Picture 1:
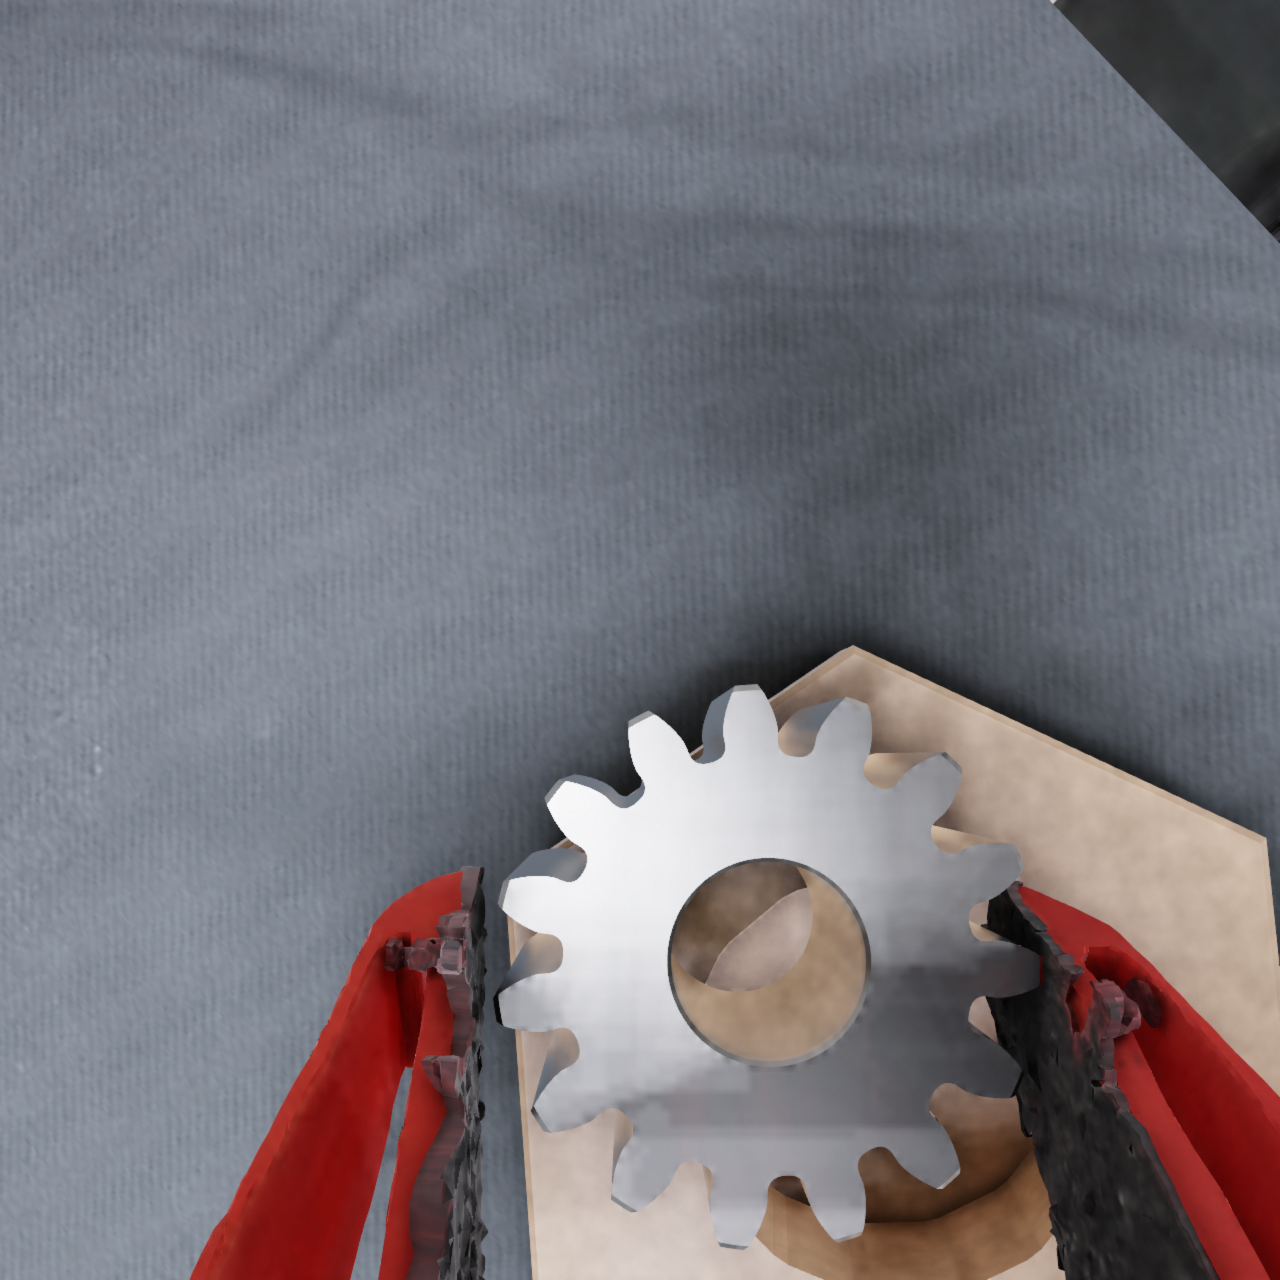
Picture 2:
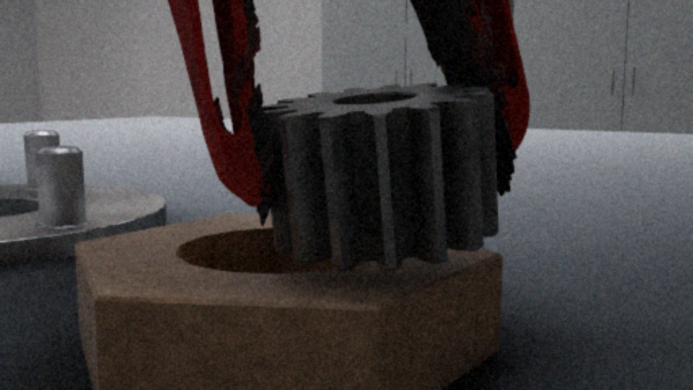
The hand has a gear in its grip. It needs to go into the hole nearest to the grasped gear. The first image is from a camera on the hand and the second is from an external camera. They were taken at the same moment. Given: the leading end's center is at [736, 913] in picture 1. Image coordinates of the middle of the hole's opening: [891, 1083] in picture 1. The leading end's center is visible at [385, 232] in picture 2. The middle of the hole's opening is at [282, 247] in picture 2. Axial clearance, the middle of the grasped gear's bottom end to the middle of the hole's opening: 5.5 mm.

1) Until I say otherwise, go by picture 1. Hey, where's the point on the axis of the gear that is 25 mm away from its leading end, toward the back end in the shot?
[767, 959]
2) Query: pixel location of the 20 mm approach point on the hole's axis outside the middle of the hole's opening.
[919, 1168]
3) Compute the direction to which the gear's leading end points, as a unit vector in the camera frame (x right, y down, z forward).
[-0.01, 0.11, 0.99]
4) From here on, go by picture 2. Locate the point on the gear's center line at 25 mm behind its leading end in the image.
[375, 101]
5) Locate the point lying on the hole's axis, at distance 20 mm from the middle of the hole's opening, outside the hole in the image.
[281, 151]
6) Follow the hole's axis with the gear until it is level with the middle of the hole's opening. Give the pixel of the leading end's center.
[384, 261]
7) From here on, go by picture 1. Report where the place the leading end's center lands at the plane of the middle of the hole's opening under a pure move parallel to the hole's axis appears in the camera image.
[737, 902]
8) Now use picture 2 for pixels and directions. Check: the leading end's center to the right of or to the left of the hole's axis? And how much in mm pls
right, 20.4 mm
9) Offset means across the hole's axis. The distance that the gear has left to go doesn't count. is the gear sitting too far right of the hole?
yes
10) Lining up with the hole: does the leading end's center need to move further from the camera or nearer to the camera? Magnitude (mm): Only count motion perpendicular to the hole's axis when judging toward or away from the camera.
further, 12.2 mm
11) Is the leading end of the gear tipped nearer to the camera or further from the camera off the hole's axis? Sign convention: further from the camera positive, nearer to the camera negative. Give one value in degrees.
+6
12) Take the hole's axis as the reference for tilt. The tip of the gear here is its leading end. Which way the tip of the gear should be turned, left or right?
It should be turned to the left.
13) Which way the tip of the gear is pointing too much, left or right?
It points too much to the right.
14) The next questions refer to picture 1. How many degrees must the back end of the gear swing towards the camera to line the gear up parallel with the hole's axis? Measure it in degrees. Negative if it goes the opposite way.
-3
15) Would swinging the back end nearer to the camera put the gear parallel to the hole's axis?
no
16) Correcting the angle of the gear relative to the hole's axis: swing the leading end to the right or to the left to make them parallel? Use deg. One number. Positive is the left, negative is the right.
-7
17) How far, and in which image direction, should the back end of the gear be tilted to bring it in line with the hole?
7° to the left
